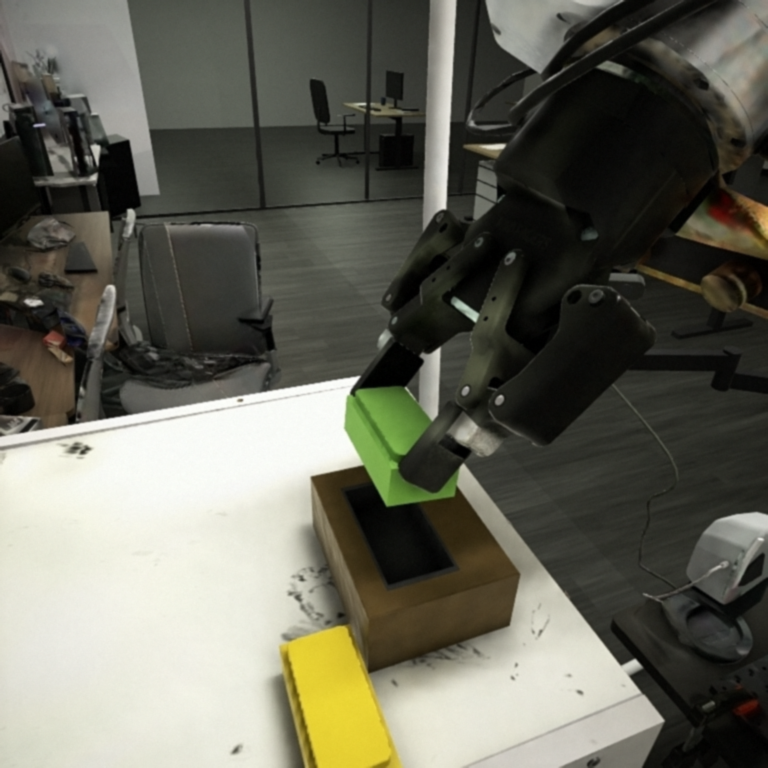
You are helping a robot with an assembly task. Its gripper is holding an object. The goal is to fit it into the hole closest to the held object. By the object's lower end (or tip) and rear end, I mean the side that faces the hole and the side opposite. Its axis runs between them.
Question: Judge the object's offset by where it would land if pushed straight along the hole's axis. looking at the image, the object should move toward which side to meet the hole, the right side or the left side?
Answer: the right side
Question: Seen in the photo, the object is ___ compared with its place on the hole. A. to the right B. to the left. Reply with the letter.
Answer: B
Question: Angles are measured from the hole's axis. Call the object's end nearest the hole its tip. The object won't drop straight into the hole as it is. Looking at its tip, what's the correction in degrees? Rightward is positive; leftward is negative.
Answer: +4°
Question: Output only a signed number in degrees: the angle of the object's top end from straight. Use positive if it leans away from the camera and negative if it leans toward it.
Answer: 4
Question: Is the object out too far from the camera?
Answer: Yes
